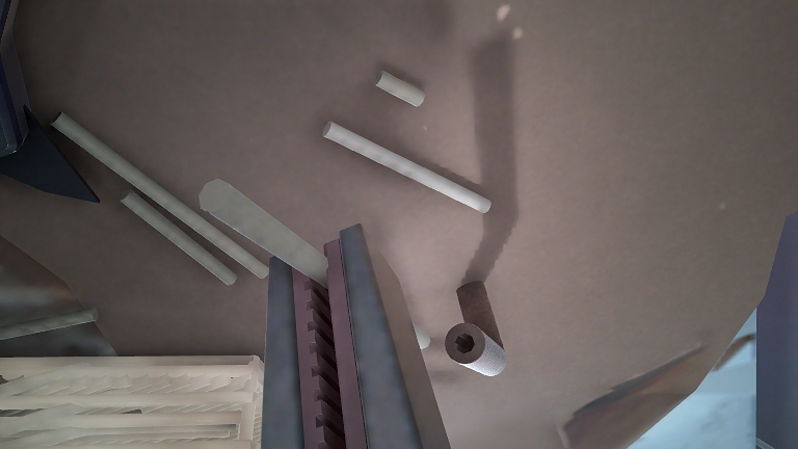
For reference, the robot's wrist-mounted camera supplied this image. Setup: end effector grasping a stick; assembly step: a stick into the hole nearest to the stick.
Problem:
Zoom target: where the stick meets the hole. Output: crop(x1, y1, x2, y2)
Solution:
crop(360, 260, 500, 400)
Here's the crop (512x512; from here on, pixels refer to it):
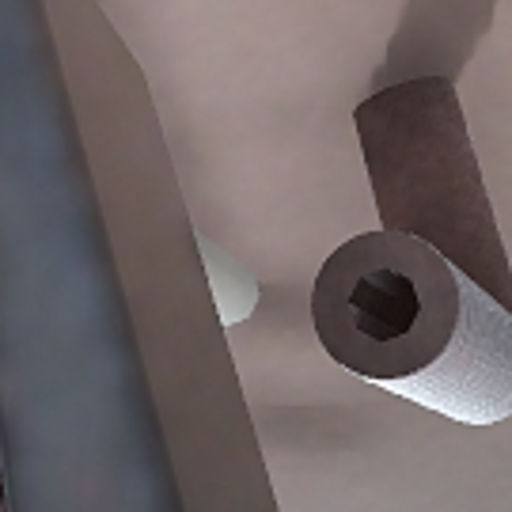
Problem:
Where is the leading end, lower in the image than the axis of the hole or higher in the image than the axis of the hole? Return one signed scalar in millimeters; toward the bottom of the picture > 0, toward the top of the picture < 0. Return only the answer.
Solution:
-0.4
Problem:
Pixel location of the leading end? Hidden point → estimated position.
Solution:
(229,293)
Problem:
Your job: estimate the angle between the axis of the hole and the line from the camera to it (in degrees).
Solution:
11 degrees
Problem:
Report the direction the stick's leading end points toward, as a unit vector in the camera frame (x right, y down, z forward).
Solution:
[0.28, 0.33, 0.90]
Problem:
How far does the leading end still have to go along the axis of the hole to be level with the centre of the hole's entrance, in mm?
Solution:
Hard to tell when looking along the axis: roughly 0 to 13 mm. A side view would help.
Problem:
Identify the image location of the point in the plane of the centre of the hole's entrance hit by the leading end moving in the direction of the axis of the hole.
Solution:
(247,302)
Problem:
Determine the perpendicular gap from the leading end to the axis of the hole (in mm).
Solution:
10.3 mm
